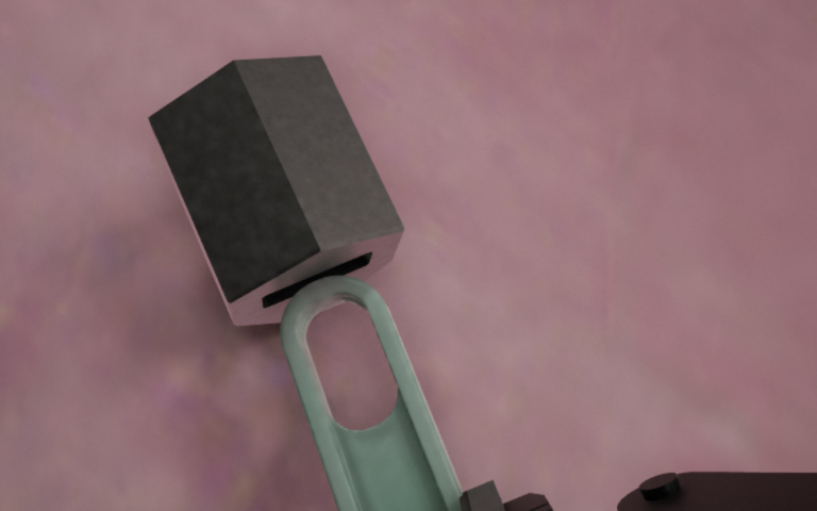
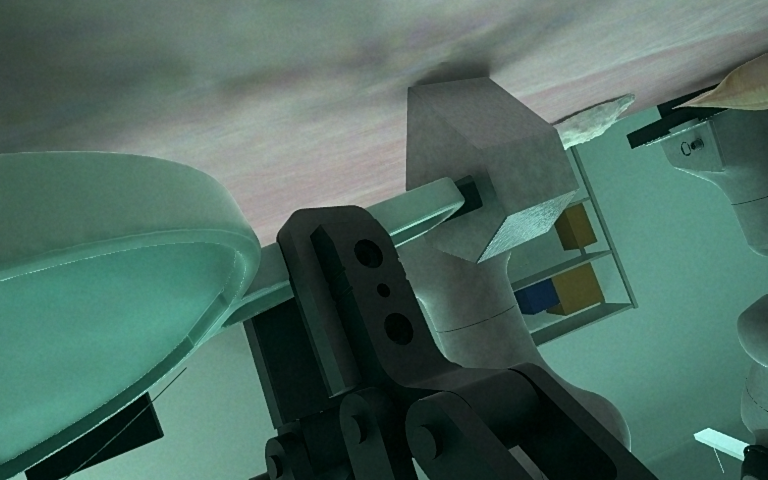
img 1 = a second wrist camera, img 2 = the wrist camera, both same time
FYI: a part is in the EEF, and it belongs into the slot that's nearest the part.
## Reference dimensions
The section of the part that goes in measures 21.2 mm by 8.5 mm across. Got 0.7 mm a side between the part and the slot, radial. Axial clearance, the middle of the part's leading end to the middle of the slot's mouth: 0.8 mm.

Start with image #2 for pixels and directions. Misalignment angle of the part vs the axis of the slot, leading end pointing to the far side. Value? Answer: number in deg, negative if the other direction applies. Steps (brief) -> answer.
Leading end at (448, 200)
50 mm back along its center line: (325, 254)
If it were straight, that would be at (312, 245)
The difference has a component of 8.7 px to the near side
At about 2.18 px/mm, that's 8.7 / 2.18 = 4.0 mm
Its back end leans asin(4.0 / 50) = 5° that way, so its leading end points to the far side
So: 5
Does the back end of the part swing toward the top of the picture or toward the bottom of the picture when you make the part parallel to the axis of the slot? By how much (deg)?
up, 4 degrees
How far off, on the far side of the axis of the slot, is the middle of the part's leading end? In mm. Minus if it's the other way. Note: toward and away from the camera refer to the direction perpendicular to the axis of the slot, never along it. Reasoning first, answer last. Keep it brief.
Image #2: leading end at (448, 200), slot at (451, 201)
Image #1: leading end at (320, 284), slot at (317, 280)
Let g be the gap along the axis, d the offset away from image #2's camera, and s the offset downward in image #2
s ≈ -0.7 mm
In image #2 it looks 0.7 mm out along the axis: 0.7 g + 0.72 d = 0.7
In image #1 it looks 0.1 mm across the axis (right is positive): 0.98 d + 0.2 s = 0.1
Solving: g = 0.7 mm, d = 0.2 mm
So: 0.2
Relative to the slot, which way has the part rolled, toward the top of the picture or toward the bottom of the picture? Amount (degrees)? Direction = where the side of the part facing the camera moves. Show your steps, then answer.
Across its leading end, its midline runs from (440, 188) to (456, 211)
Matched to the slot, that would run from (442, 187) to (454, 213)
So it's rolled about 13° toward the top of the picture
So: up, 13 degrees
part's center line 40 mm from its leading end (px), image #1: (395, 484)
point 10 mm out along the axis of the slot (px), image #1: (338, 327)
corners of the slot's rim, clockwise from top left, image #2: (422, 197), (471, 173), (484, 206), (433, 226)
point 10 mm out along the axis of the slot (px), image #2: (428, 209)
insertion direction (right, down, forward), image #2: [0.74, -0.26, 0.62]
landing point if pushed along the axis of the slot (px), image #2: (449, 199)
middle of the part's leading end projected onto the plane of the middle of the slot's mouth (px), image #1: (318, 280)
